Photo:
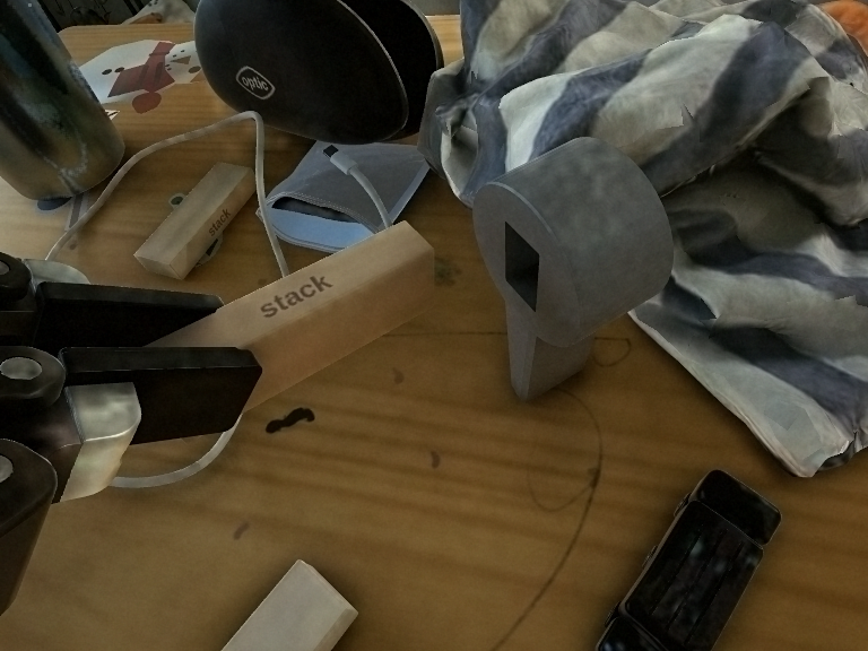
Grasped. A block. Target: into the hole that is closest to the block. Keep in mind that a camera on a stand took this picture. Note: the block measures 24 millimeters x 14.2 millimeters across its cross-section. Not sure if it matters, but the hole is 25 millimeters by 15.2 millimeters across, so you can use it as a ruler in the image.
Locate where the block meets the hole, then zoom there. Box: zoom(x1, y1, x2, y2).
zoom(230, 0, 650, 420)
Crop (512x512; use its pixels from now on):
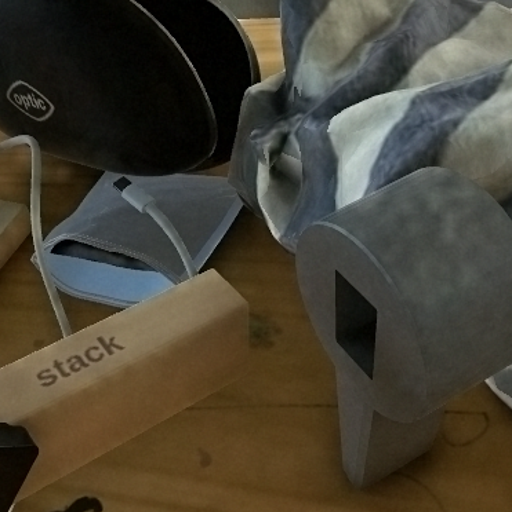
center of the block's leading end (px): [232, 322]
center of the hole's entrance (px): [354, 327]
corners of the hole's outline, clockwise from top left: [335, 268], [377, 310], [372, 381], [335, 341]
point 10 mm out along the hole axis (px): [317, 347]
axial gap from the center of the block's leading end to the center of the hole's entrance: 22.5 mm
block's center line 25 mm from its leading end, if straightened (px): [136, 371]
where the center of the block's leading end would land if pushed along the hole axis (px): [313, 280]
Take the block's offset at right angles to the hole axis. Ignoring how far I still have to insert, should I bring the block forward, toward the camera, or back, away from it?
I should bring it forward.
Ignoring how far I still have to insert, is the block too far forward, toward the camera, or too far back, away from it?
It's too far back.
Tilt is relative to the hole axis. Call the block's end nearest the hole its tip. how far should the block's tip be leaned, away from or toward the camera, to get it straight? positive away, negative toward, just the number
-9°
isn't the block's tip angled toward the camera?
no
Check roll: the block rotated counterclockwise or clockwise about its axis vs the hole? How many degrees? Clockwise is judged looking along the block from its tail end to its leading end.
2° clockwise
